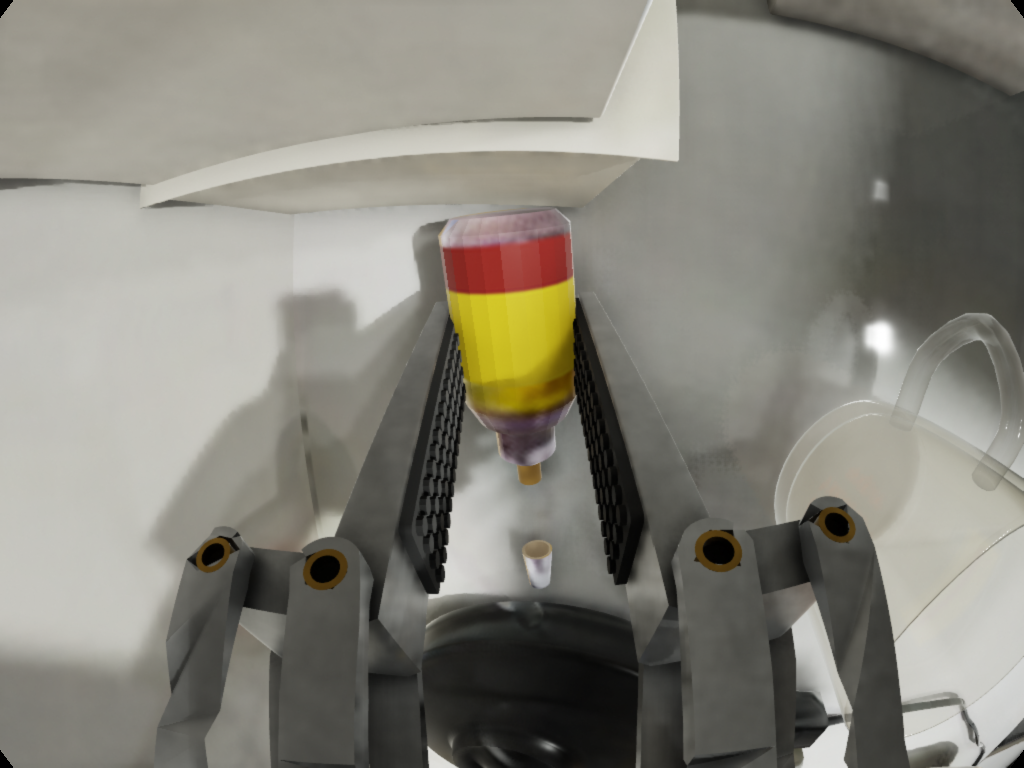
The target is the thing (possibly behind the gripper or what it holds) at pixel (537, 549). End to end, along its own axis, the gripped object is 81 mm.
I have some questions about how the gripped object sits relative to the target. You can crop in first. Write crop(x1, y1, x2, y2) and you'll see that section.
crop(450, 400, 660, 610)
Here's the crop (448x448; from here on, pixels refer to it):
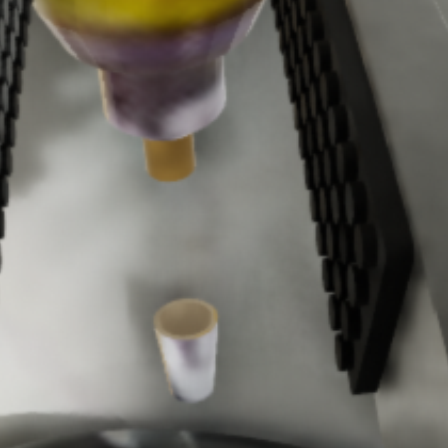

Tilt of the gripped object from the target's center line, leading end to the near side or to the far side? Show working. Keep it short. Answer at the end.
Leading end at (170, 166)
20 mm back along its center line: (159, 52)
If it were straight, that would be at (159, 44)
The difference has a component of 7.5 px to the near side
At about 2.85 px/mm, that's 7.5 / 2.85 = 2.6 mm
Its back end leans asin(2.6 / 20) = 7° that way, so its leading end points to the far side
Final answer: Far side

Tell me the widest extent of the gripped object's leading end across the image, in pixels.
49

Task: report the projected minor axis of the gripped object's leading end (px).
30

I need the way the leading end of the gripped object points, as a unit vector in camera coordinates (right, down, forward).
[0.10, 0.90, 0.43]

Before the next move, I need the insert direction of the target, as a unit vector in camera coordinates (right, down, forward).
[0.10, 0.95, 0.31]

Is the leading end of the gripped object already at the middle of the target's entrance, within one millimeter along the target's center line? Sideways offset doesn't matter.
No

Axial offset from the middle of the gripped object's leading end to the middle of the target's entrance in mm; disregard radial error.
30.0 mm

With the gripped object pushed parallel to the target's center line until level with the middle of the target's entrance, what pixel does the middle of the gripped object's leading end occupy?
(184, 318)

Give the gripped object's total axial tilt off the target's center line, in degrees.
8
